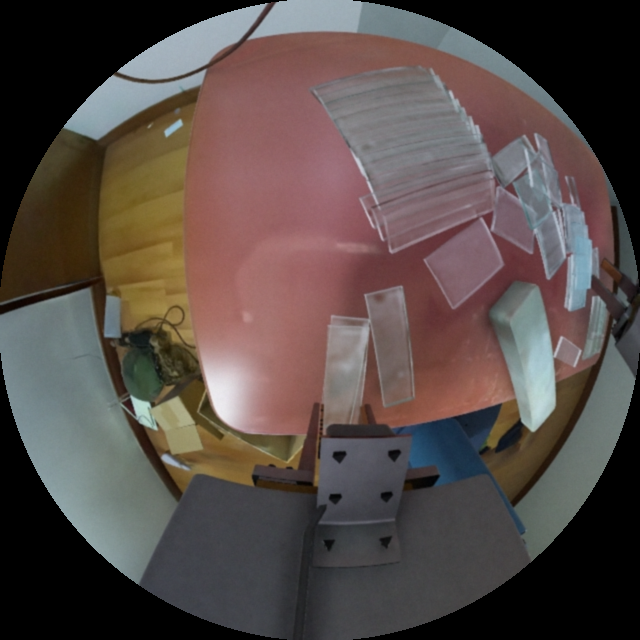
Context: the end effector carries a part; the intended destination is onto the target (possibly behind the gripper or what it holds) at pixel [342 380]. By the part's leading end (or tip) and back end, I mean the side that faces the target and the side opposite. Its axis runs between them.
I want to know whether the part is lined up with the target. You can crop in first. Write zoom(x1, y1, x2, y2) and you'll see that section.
zoom(260, 300, 450, 490)
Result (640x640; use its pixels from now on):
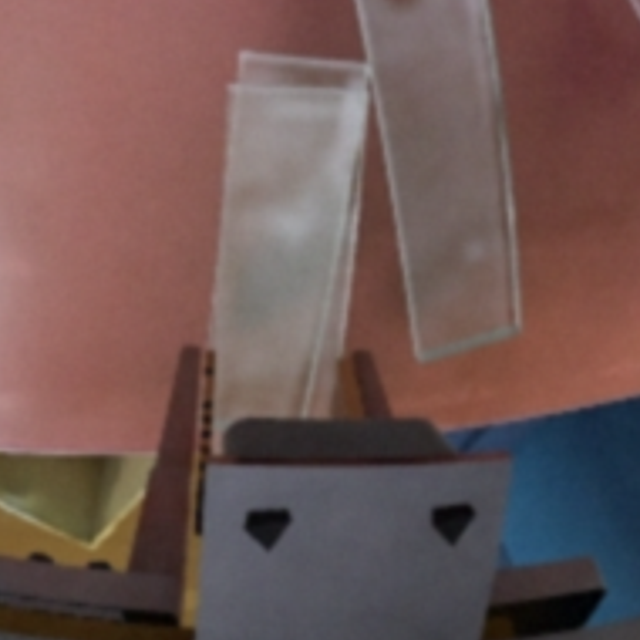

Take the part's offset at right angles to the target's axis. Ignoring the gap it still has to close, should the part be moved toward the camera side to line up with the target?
Yes

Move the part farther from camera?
No

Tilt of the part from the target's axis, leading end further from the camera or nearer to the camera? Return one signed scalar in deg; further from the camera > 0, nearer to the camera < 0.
6.8

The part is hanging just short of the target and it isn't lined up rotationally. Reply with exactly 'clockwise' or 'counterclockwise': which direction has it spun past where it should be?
counterclockwise

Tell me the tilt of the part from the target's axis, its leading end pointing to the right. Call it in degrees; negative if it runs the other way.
0.5

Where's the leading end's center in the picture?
[280, 310]

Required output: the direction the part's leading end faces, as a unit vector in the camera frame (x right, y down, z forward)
[0.03, -0.14, 0.99]

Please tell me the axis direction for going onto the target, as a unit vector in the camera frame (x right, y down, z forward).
[0.00, -0.25, 0.97]

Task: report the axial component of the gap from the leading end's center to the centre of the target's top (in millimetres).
8.2 mm

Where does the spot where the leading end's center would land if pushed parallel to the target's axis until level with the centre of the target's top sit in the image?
[276, 289]
